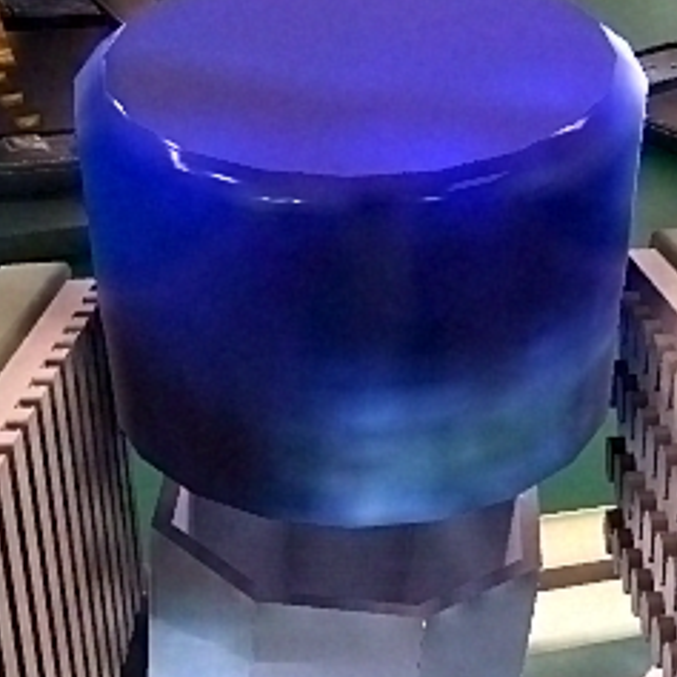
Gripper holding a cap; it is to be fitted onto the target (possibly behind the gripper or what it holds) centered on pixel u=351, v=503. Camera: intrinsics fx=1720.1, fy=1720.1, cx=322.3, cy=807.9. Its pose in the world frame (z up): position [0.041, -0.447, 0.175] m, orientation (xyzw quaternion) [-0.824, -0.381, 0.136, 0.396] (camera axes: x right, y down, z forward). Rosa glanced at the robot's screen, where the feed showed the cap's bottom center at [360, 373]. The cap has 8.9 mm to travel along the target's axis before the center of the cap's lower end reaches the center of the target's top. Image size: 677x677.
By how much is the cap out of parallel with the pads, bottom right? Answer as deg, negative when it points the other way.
-2
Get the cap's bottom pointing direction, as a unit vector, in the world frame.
[-0.01, 0.14, -0.99]
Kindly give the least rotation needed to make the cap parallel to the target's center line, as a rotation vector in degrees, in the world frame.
[-8, -1, 0]
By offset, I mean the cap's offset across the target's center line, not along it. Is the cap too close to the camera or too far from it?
Too far
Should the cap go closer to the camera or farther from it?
Closer
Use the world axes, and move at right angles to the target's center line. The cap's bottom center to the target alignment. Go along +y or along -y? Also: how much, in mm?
1 mm -y
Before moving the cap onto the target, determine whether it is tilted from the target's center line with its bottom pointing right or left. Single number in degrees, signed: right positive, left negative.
5
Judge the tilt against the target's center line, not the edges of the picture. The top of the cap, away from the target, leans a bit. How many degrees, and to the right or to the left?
5° to the left
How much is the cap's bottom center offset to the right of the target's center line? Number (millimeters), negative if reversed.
0
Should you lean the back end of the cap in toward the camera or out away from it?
away
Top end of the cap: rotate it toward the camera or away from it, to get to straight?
Away
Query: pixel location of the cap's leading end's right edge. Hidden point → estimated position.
[613, 379]
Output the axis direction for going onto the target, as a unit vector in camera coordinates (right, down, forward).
[-0.08, 0.76, 0.65]
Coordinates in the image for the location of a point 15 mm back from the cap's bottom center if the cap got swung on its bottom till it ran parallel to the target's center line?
[382, 153]
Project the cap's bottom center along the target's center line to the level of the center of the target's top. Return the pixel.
[348, 487]
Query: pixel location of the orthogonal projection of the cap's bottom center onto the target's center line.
[362, 389]
